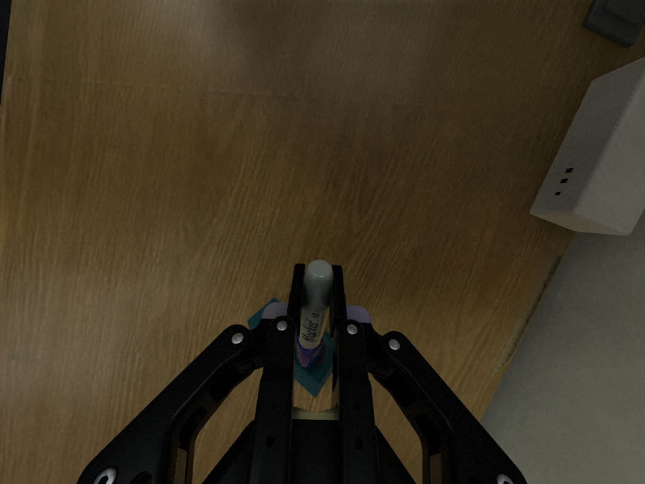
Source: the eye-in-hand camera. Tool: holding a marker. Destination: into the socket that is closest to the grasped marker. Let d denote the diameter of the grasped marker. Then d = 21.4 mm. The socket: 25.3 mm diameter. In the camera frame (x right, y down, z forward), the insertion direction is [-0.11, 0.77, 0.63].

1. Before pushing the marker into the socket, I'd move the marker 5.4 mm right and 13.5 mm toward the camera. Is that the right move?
No. That move goes the wrong way. Shift the marker 5.4 mm right and 13.5 mm away from the camera. Then push it straight in.
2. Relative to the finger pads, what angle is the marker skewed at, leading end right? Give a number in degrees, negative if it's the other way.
-1
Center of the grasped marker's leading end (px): (306, 359)
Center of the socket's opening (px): (314, 349)
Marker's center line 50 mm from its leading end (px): (310, 334)
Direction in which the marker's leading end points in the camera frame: [-0.10, 0.75, 0.65]
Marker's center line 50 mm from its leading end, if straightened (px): (310, 332)
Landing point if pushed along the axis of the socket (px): (306, 362)
